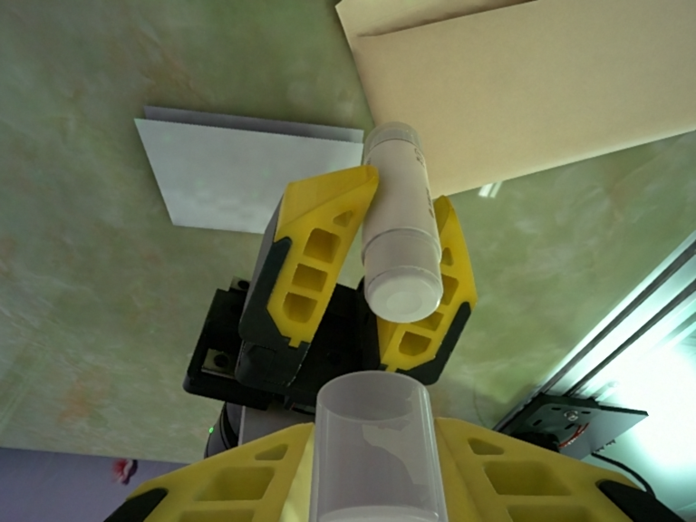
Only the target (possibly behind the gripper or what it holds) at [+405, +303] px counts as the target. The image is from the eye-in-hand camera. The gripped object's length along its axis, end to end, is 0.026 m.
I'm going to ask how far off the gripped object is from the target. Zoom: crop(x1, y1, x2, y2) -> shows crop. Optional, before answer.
crop(170, 142, 550, 522)
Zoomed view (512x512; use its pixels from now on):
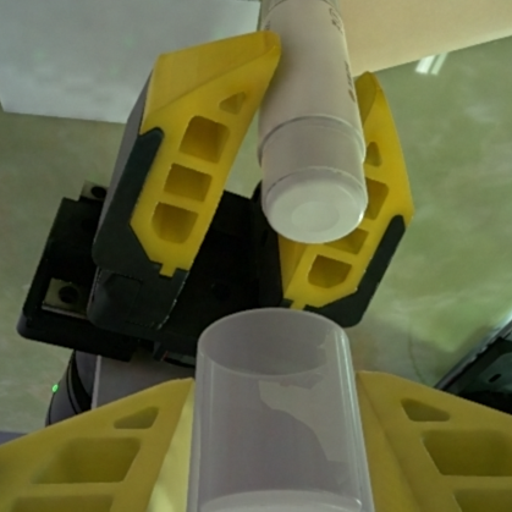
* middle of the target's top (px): (316, 217)
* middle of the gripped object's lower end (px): (272, 345)
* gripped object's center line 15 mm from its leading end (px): (276, 440)
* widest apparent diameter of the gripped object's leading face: 150 px
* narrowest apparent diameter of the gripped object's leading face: 70 px
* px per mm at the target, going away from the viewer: 3.1
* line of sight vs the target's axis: 50°
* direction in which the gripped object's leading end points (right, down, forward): [0.01, -0.71, 0.71]
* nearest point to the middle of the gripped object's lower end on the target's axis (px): (329, 348)
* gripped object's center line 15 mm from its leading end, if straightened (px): (274, 439)
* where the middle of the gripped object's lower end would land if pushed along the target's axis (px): (270, 214)

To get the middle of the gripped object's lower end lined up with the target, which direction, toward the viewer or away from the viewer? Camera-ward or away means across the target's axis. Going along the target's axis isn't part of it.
away

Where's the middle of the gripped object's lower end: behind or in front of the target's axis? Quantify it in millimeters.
1.7 mm in front

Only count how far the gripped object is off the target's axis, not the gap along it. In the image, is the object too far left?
Yes

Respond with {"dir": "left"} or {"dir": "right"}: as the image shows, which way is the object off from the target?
{"dir": "left"}

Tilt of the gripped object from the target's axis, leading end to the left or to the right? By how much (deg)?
1° left
